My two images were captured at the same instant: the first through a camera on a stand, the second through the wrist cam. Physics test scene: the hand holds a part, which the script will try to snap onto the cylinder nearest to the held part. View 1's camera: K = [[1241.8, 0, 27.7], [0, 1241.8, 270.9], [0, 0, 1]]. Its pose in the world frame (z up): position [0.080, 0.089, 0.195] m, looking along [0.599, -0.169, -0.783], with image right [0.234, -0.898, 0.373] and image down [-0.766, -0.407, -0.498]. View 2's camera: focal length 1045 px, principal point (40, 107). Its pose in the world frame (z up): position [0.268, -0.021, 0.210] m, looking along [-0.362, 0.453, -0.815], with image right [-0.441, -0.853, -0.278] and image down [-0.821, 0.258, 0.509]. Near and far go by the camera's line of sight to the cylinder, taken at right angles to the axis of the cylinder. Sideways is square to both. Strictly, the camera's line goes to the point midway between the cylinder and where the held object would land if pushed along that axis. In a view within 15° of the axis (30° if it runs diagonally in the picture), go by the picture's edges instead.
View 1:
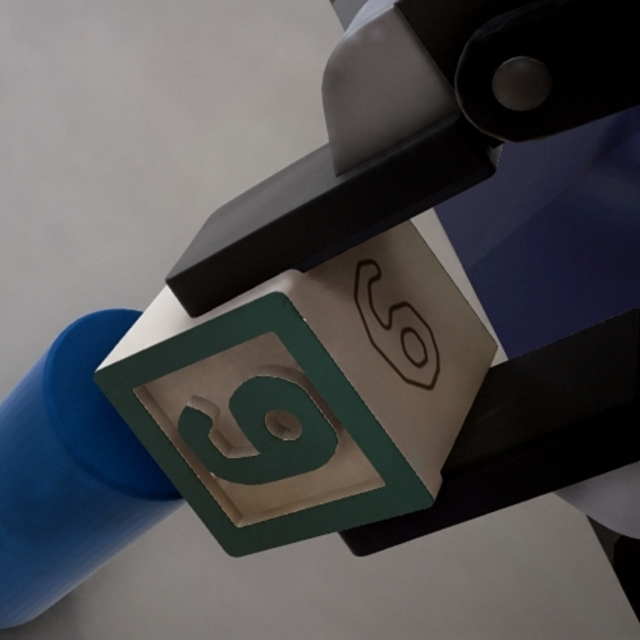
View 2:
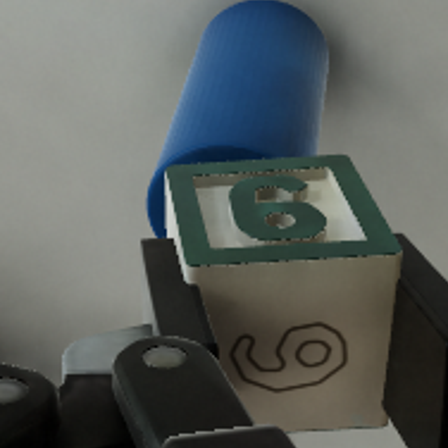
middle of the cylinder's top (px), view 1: (145, 397)
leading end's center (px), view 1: (209, 397)
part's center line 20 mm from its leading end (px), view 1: (331, 350)
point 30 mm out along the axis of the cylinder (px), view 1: (260, 289)
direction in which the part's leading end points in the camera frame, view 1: [-0.63, 0.35, 0.70]
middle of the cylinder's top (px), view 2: (225, 215)
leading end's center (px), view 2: (254, 239)
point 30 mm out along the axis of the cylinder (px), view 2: (198, 332)
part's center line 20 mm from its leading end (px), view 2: (278, 308)
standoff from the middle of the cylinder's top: 0.75 cm
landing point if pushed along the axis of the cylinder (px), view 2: (258, 212)
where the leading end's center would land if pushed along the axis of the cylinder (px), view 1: (182, 420)
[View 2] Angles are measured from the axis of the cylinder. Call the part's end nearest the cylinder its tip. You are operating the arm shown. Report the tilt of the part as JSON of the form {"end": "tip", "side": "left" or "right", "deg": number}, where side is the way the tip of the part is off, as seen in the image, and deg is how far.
{"end": "tip", "side": "left", "deg": 15}
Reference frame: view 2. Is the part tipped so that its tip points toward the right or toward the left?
Its tip points toward the left.
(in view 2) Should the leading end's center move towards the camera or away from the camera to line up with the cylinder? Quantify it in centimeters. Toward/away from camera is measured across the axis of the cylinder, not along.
0.22 cm away
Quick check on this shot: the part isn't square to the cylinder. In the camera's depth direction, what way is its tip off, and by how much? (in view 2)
Away from the camera, 9°
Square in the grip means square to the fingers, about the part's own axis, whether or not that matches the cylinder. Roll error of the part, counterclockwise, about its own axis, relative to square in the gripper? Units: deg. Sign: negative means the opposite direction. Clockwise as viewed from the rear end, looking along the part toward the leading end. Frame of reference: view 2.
2
